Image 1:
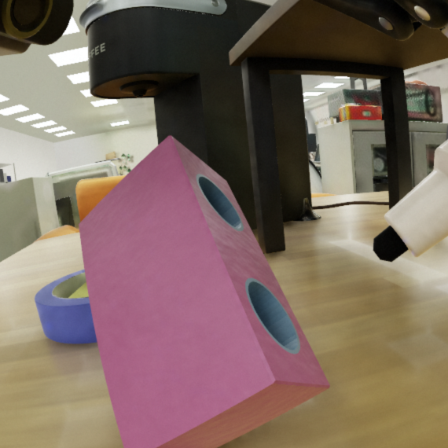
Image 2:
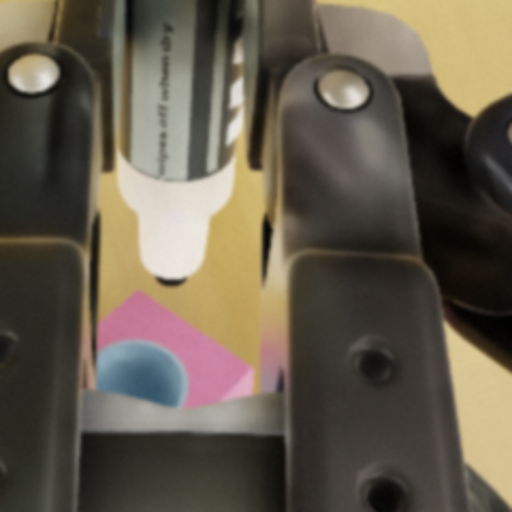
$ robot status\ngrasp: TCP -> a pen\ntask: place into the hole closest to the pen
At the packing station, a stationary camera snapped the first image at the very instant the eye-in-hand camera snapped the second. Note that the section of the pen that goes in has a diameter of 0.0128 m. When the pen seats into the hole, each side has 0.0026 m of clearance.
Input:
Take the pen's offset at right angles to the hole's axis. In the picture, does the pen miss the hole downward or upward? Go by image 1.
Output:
It misses downward in the picture.
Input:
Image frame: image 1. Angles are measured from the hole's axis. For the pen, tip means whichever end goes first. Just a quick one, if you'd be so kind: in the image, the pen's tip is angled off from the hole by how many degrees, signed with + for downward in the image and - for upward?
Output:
+4°
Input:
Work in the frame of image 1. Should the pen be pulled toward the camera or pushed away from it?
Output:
pushed
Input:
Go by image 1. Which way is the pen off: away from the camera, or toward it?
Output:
toward
